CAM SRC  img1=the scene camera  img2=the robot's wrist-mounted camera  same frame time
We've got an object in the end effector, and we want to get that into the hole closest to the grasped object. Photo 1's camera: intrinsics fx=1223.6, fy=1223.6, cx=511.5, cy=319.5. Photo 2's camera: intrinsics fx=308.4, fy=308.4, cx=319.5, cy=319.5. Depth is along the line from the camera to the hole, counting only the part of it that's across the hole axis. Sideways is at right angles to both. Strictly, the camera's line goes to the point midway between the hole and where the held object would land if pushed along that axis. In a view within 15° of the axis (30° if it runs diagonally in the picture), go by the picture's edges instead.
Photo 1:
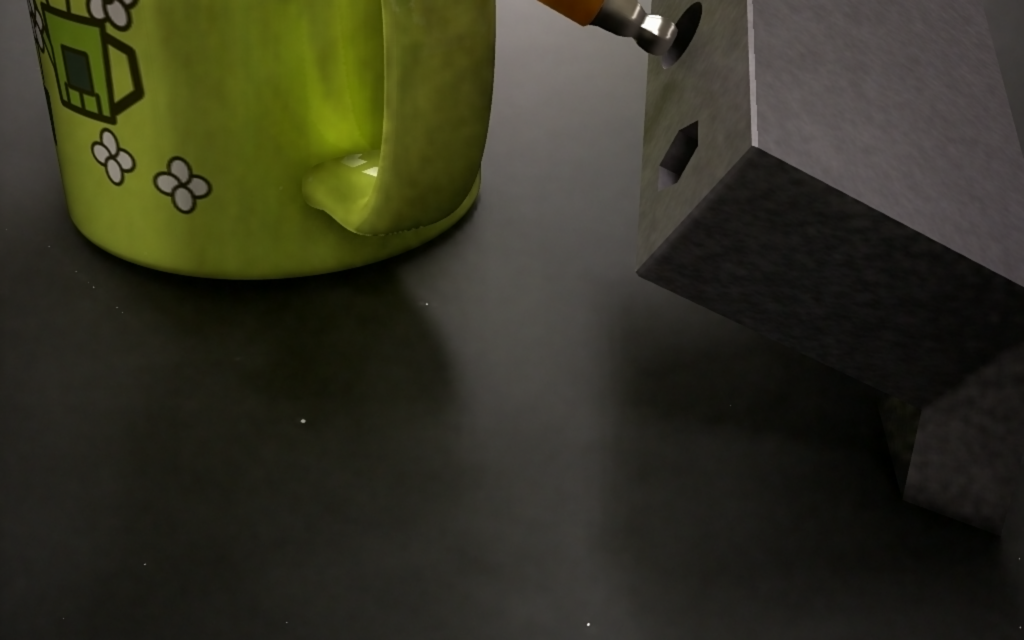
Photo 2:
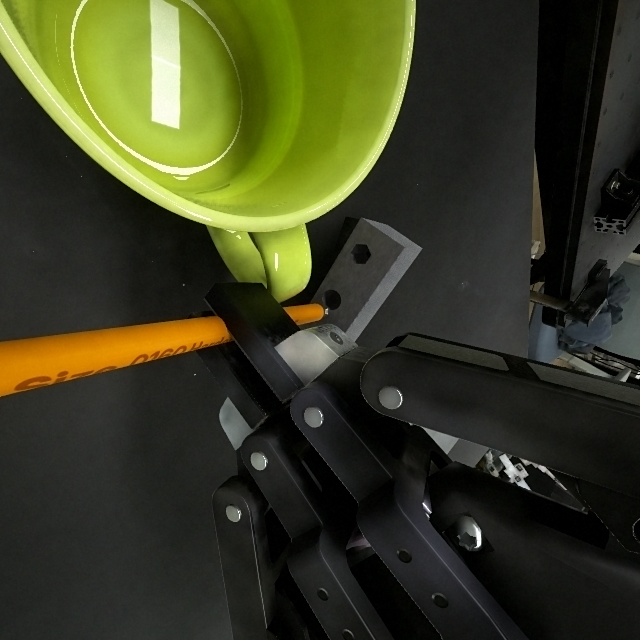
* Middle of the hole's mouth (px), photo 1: (681, 35)
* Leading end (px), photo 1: (670, 42)
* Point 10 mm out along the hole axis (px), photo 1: (619, 1)
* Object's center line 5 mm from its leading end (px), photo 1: (638, 24)
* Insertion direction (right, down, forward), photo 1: [0.88, 0.39, 0.28]
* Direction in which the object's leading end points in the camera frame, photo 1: [0.87, 0.44, 0.20]
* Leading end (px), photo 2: (325, 310)
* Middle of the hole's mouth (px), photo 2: (331, 299)
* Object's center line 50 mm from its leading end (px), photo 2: (265, 321)
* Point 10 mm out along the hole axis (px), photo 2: (322, 302)
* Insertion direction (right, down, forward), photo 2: [0.45, -0.19, 0.87]
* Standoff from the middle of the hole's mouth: 2 mm
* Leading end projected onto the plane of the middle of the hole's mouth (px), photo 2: (328, 309)
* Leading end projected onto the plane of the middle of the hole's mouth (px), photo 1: (685, 51)
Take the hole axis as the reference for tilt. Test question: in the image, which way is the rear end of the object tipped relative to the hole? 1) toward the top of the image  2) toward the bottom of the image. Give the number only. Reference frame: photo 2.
1
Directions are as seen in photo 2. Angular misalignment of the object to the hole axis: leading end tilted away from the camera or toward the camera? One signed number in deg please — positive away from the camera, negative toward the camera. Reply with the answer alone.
3.5
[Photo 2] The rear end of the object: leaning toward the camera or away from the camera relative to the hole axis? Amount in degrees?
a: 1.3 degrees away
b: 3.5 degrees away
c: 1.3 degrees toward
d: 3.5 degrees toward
d
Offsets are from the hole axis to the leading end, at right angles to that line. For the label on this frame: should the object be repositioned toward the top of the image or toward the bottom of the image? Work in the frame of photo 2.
Top
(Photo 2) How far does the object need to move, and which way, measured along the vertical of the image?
4 mm toward the top
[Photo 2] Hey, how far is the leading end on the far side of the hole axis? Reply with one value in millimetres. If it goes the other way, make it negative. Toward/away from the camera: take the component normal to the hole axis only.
4
